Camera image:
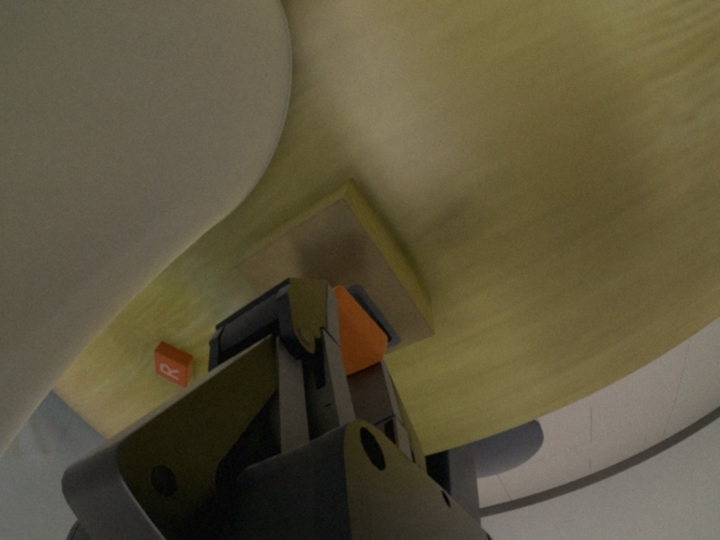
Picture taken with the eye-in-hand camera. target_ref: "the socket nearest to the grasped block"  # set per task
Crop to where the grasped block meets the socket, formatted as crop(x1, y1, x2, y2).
crop(210, 170, 480, 440)
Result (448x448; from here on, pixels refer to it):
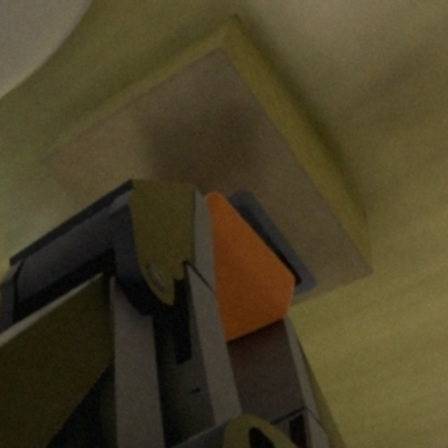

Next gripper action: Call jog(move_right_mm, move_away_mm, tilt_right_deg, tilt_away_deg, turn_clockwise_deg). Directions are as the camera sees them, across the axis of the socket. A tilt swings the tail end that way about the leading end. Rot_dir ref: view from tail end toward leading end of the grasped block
jog(4.3, 18.3, 6, 0, 7)

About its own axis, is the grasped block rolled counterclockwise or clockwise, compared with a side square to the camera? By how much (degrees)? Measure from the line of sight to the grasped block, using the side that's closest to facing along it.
31° clockwise
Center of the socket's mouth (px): (227, 265)
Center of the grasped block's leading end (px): (212, 260)
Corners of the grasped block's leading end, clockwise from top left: (130, 242), (217, 186), (298, 277), (208, 320)
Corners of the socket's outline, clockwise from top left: (149, 246), (243, 201), (304, 282), (213, 318)
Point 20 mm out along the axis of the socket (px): (217, 312)
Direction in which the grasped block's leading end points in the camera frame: [0.20, -0.47, 0.86]
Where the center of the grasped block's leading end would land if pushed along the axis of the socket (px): (223, 213)
